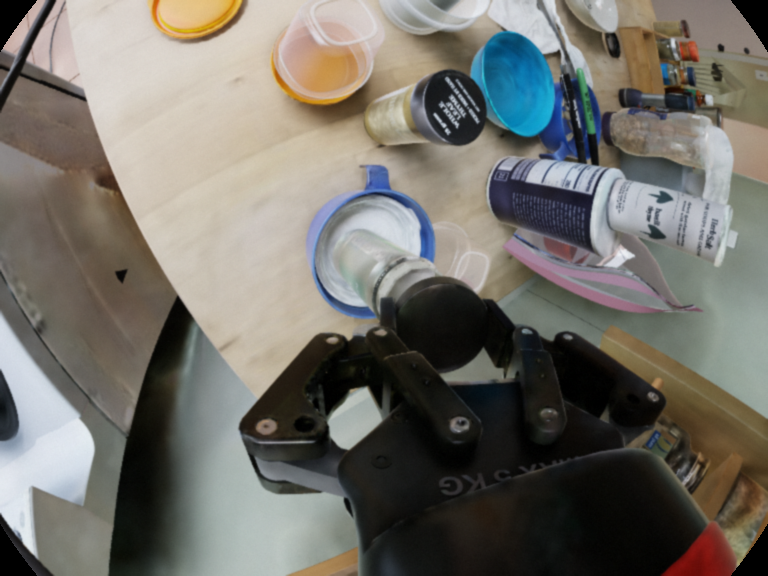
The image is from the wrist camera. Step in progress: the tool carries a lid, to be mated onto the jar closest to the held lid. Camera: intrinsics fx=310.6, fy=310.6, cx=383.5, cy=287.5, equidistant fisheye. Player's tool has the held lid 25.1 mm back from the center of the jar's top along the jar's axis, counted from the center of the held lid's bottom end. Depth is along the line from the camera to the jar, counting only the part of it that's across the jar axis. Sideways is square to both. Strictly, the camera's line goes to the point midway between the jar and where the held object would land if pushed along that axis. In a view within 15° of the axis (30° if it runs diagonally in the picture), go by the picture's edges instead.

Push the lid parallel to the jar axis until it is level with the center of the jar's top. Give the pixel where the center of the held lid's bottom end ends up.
(414, 303)
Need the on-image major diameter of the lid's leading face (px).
94
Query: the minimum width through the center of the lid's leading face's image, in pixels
84
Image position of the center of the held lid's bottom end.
(438, 322)
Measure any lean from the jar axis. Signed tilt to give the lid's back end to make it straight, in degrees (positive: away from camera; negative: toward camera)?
+21°
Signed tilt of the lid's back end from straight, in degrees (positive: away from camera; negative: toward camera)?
-21°
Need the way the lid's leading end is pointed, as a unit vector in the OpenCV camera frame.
[-0.03, -0.31, 0.95]
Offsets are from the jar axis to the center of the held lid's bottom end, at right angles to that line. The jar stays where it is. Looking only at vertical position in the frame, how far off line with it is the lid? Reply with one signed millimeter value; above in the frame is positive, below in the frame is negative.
-1.9 mm
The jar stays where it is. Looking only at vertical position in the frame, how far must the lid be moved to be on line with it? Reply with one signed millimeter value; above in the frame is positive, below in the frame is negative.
+1.9 mm
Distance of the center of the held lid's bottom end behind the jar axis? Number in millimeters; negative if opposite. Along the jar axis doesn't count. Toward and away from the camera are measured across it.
-0.3
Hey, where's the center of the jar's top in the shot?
(416, 300)
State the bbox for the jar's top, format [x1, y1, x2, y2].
[383, 265, 446, 333]
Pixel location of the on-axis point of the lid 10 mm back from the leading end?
(441, 330)
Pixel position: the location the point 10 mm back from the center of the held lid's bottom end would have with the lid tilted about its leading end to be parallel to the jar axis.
(449, 330)
